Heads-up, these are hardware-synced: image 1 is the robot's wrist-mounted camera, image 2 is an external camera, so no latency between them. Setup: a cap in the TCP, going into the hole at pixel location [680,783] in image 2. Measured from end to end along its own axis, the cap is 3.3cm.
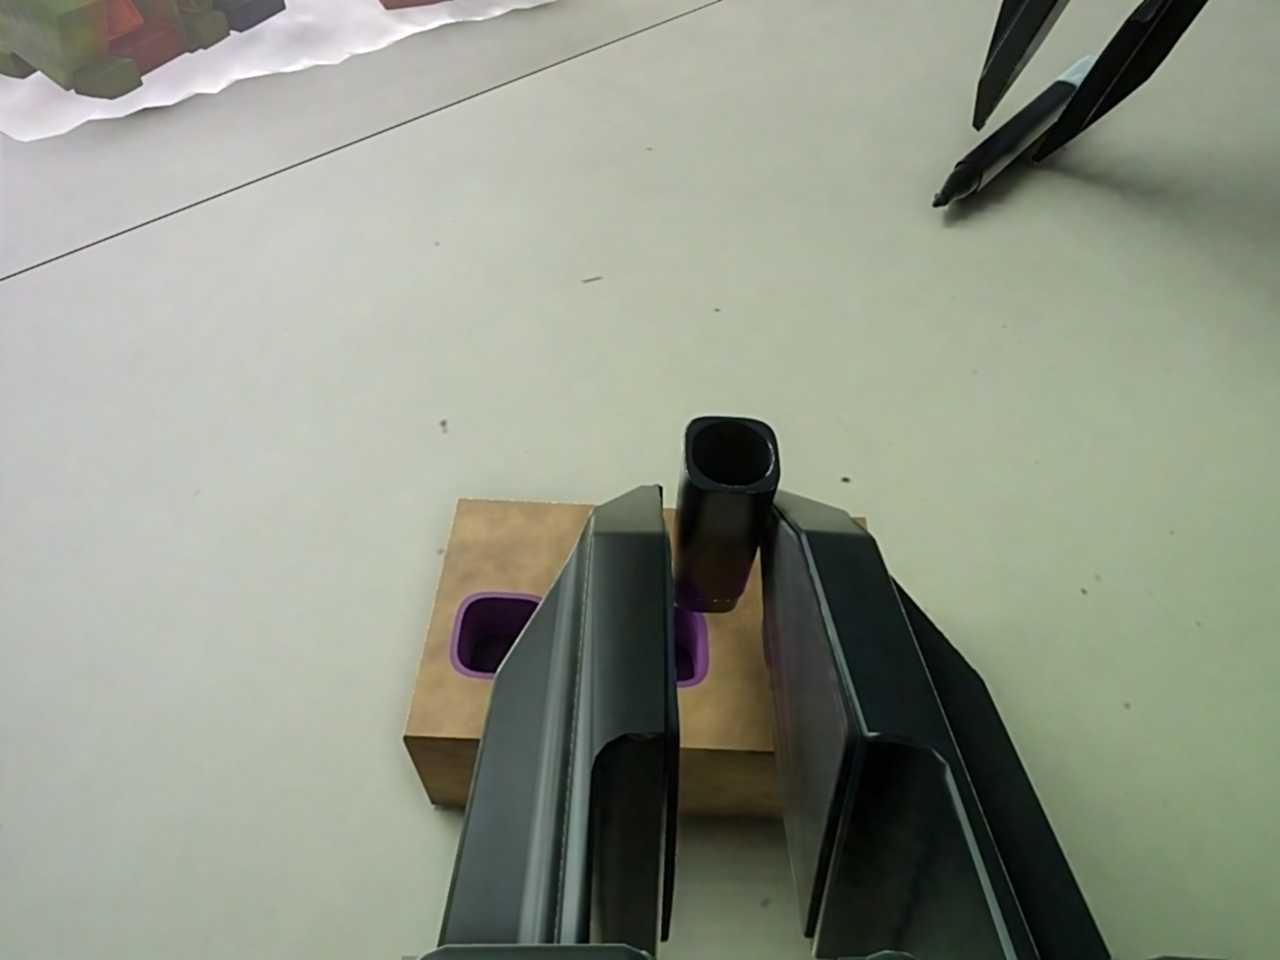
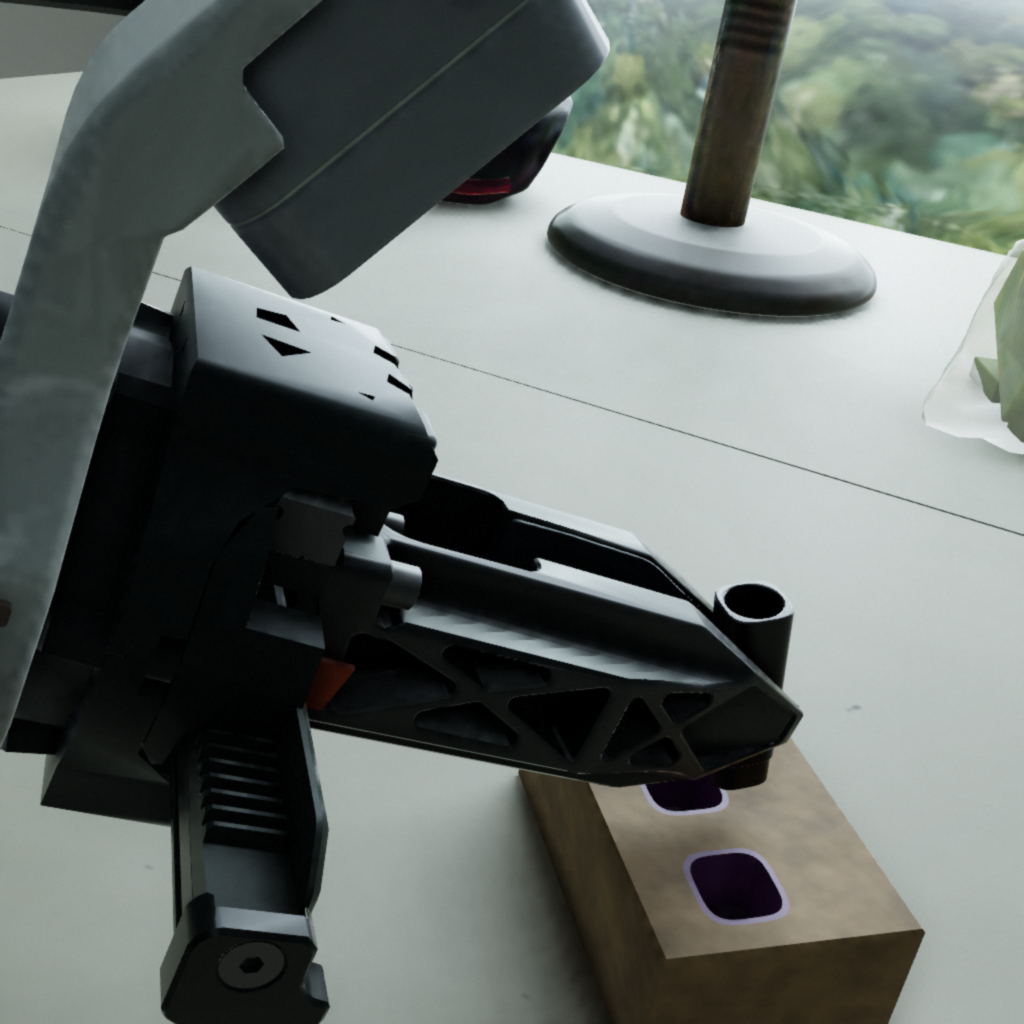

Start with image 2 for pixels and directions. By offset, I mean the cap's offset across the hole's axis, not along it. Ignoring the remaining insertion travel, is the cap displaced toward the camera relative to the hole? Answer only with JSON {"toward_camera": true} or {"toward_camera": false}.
{"toward_camera": true}

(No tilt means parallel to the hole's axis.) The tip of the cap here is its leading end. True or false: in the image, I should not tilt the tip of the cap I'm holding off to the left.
False

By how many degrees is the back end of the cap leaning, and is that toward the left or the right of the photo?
6°, toward the left.

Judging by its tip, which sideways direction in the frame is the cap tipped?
Right

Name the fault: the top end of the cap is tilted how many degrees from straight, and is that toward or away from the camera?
3 degrees toward the camera

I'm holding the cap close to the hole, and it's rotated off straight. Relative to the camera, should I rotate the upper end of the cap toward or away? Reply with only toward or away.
away

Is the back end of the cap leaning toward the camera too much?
Yes

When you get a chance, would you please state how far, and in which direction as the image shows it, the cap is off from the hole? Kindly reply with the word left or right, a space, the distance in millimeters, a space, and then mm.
right 7.8 mm

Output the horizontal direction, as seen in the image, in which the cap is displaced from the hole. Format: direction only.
right
